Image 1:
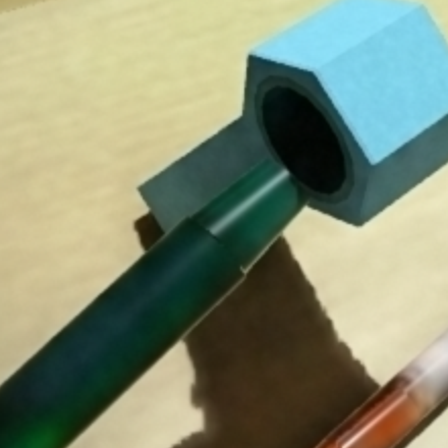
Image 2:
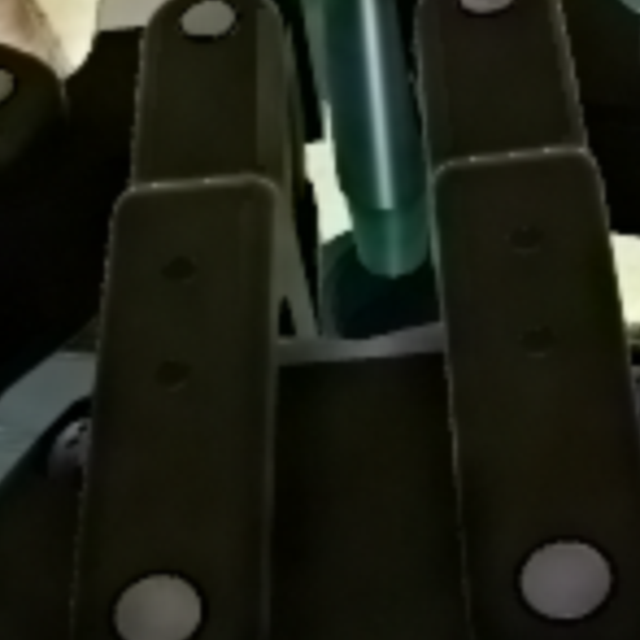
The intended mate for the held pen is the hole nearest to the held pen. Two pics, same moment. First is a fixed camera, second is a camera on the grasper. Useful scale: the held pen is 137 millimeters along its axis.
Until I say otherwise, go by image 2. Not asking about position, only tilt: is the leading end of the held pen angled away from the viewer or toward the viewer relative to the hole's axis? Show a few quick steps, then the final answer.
Leading end at [393, 251]
30 mm back along its center line: [375, 77]
If it were straight, that would be at [380, 139]
The difference has a component of 67.7 px away from the viewer
At about 7.63 px/mm, that's 67.7 / 7.63 = 8.9 mm
Its tail end leans asin(8.9 / 30) = 17° that way, so its leading end points toward the viewer
=> Toward
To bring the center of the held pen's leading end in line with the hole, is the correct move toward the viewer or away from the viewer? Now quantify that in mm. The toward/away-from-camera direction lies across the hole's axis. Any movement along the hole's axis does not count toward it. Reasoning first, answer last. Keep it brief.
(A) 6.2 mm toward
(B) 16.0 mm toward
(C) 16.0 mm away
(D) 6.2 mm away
Image 2: leading end at [393, 251], hole at [398, 303]
Image 1: leading end at [287, 179], hole at [302, 140]
Let g be the gap along the axis, d the offset away from image 2's camera, and s the offset to the right in image 2
s ≈ 0.1 mm
In image 2 it looks 6.7 mm out along the axis: 0.4 g + 0.92 d = 6.7
In image 1 it looks 4.7 mm out along the axis: 0.88 g + 0.4 d + 0.27 s = 4.7
Solving: g = 2.5 mm, d = 6.2 mm
=> A
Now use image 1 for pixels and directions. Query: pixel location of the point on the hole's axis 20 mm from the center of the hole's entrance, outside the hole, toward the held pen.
[188, 215]
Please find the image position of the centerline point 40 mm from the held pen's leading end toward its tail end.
[67, 384]
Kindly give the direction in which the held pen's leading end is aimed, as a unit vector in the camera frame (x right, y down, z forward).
[0.70, -0.65, 0.29]
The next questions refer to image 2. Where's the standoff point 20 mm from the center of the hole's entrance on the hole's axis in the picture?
[390, 235]
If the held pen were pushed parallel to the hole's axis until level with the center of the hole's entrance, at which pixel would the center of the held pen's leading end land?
[394, 259]
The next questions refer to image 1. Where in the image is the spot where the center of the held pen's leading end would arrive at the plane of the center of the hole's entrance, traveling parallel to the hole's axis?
[301, 170]
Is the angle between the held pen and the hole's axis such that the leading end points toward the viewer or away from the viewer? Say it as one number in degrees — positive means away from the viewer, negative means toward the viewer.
-15
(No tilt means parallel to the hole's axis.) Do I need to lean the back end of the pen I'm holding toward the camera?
Yes.
